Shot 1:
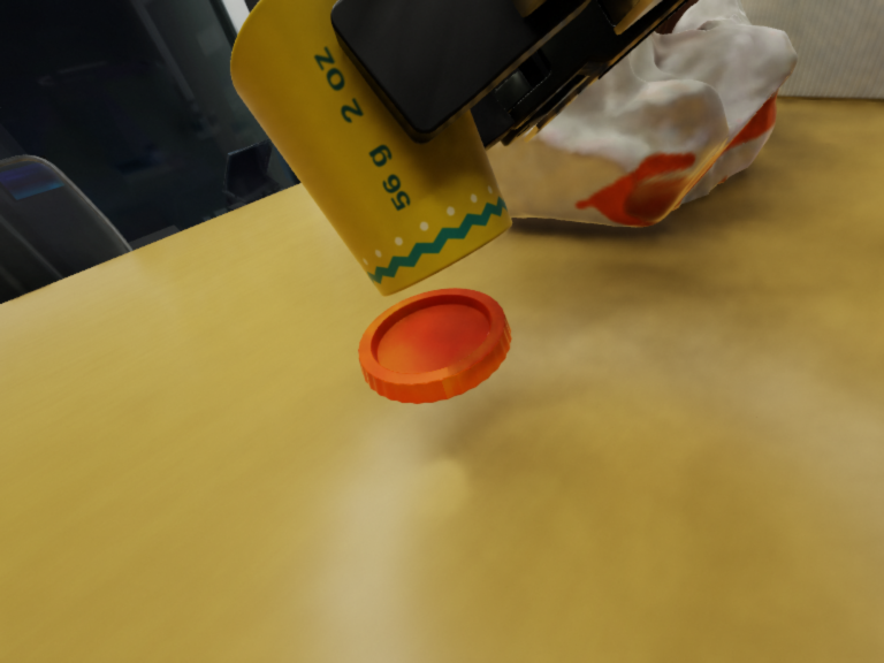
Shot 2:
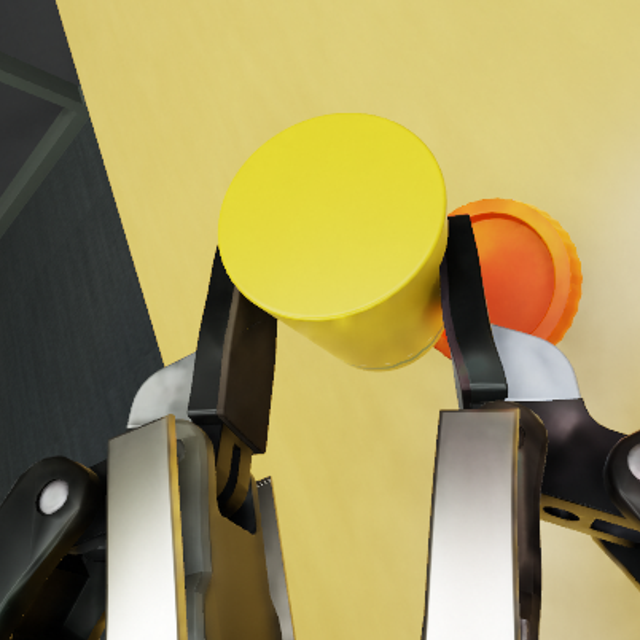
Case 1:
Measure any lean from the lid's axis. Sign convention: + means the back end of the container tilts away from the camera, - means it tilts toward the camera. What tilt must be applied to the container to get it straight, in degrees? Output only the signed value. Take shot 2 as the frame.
+17

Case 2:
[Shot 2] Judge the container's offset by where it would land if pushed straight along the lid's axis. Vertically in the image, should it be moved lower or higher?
Higher

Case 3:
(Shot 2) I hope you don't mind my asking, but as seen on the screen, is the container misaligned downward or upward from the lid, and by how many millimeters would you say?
Downward, 13.8 mm

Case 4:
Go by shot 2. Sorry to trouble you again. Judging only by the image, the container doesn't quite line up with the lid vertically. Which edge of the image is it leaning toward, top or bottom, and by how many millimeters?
Bottom, 13.8 mm

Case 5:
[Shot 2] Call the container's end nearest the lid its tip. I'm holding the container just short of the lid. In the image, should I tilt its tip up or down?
Up

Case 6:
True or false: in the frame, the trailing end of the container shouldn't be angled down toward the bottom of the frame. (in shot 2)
False

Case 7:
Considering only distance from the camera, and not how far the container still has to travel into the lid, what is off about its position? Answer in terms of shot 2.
It is too far from the camera

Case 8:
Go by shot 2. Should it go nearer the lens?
Yes

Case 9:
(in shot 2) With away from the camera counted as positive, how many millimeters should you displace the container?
-11.4 mm
